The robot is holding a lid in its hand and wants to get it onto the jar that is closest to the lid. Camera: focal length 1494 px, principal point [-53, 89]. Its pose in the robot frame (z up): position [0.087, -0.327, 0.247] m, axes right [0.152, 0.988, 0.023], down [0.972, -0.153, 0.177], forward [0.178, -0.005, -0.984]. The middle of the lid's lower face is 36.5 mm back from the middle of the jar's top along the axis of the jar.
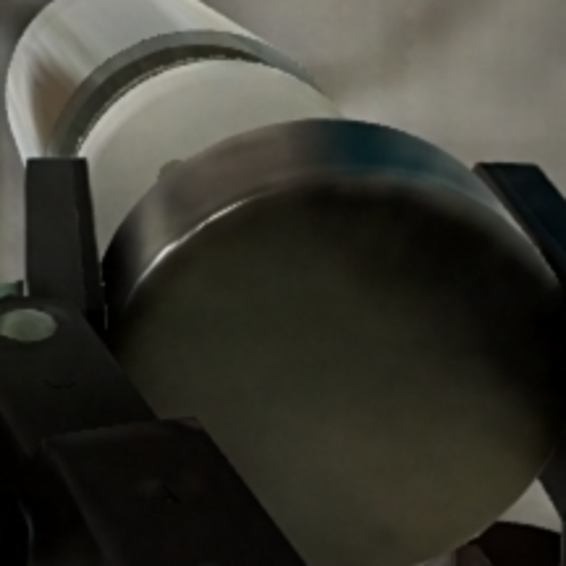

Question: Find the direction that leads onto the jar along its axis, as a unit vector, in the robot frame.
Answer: [0.00, 0.00, -1.00]
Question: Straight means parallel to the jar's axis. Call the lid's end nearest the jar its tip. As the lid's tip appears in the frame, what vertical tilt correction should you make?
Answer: Tip tilted down
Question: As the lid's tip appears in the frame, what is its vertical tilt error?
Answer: Tip tilted up
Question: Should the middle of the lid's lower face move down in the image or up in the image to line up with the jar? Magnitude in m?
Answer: Down, 0.0001 m
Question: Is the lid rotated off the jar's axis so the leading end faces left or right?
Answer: Right
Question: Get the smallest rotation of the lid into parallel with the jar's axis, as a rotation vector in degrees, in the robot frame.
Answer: [-4, -10, 0]
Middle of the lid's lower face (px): [306, 318]
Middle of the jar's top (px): [226, 222]
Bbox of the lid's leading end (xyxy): [88, 116, 527, 500]
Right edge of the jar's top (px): [384, 221]
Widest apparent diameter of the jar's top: 318 px
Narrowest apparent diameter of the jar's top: 299 px
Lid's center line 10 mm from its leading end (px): [327, 370]
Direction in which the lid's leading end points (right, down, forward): [0.02, -0.35, 0.94]
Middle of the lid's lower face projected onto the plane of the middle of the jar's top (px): [229, 221]
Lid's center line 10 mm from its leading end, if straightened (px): [333, 353]
